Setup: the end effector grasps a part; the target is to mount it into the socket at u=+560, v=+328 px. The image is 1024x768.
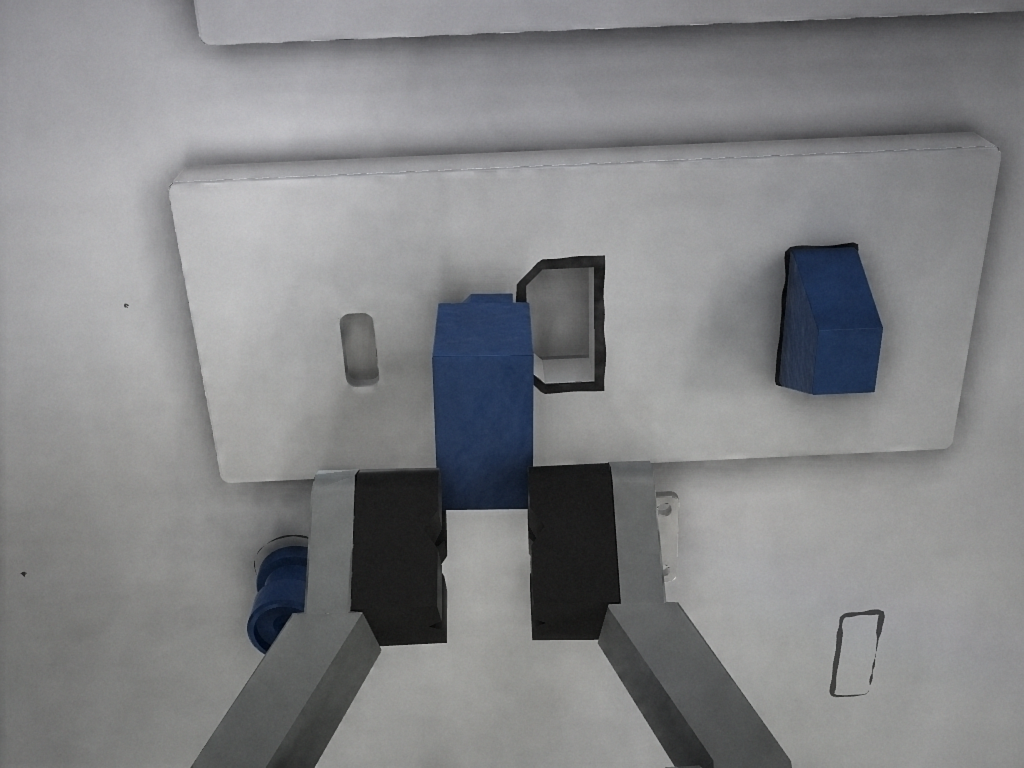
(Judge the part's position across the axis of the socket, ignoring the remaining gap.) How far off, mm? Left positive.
10.9 mm
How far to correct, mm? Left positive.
-10.9 mm
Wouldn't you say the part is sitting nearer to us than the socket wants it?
Yes
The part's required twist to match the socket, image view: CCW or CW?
CCW
